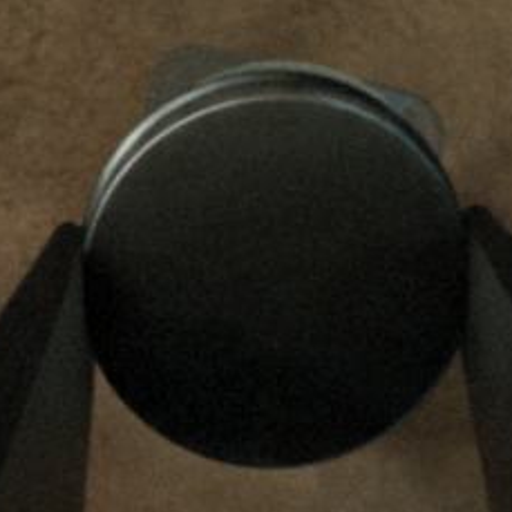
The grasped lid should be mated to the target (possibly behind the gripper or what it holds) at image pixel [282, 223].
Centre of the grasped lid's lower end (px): (274, 260)
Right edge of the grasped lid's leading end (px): (464, 258)
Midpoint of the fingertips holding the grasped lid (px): (264, 232)
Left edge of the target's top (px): (115, 224)
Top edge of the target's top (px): (282, 58)
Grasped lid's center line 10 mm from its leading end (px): (278, 287)
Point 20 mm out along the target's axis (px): (290, 234)
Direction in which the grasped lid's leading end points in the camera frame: [-0.08, -0.21, 0.97]
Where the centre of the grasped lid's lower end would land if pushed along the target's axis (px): (273, 257)
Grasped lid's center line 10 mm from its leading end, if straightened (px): (277, 268)
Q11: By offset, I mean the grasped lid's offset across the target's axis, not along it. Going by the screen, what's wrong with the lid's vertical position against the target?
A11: It's low
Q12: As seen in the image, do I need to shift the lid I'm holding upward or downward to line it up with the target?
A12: upward
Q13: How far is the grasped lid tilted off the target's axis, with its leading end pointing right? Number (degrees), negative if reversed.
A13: 0
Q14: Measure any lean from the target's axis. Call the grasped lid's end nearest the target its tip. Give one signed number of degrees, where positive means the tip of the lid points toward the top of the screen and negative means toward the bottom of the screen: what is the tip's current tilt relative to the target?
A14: 12
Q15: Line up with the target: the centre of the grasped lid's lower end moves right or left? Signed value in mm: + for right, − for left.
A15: 1
